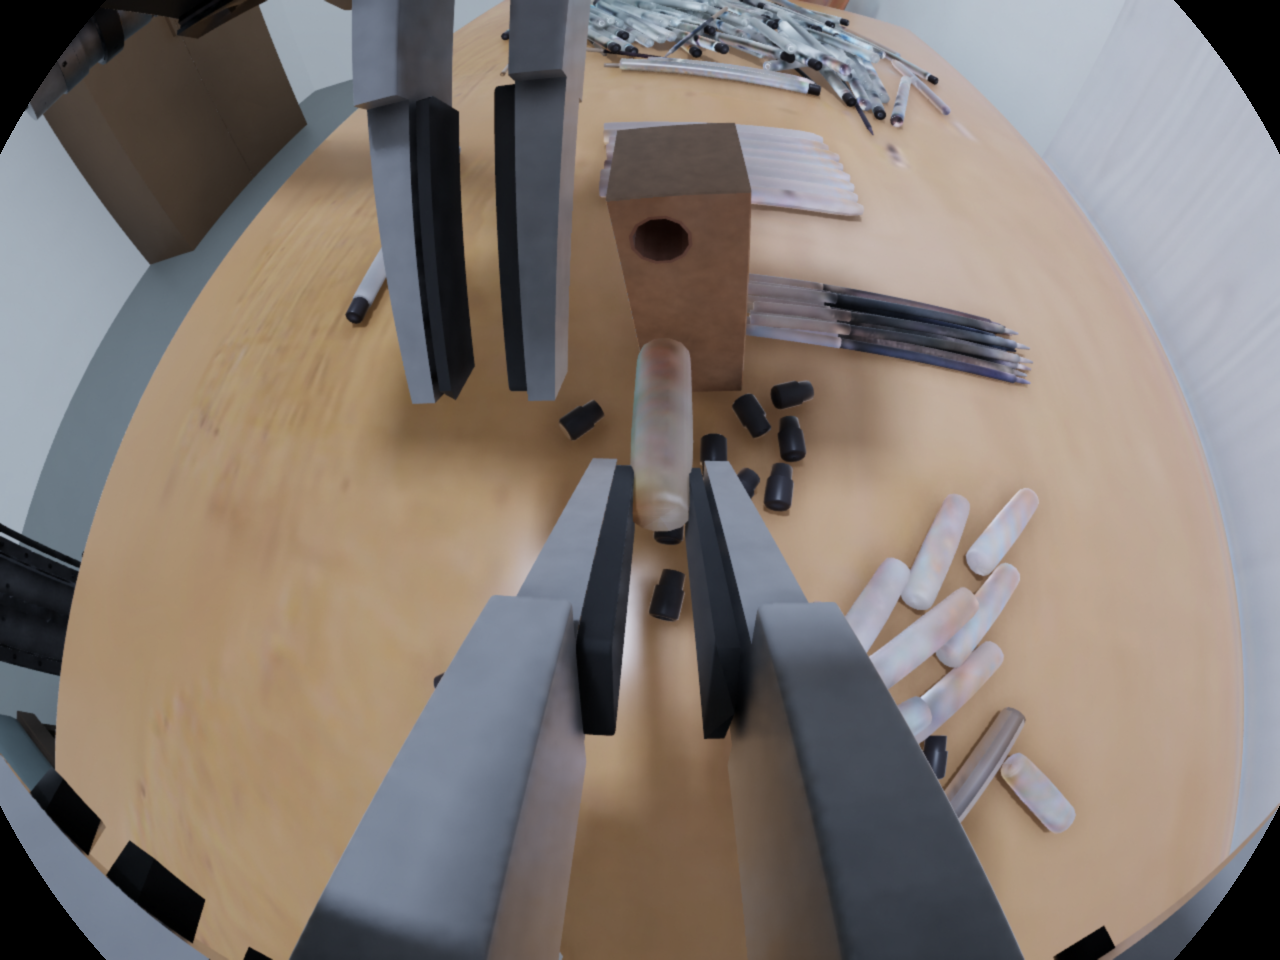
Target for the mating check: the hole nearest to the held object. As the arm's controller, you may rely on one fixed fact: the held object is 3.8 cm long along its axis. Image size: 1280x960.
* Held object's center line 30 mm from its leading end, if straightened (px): (661, 493)
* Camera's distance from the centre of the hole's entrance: 11.3 cm
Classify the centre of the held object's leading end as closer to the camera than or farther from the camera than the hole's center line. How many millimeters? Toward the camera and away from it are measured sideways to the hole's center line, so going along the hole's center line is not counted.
Farther, 8.6 mm
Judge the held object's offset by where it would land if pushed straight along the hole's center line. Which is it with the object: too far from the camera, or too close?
Too far from the camera, 8.6 mm.
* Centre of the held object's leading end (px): (664, 354)
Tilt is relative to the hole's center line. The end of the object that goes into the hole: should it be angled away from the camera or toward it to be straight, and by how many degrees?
Toward the camera, 12°
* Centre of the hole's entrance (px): (660, 240)
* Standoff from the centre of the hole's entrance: 26.1 mm
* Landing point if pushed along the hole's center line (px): (665, 268)
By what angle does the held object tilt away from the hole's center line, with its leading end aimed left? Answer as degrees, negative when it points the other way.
0
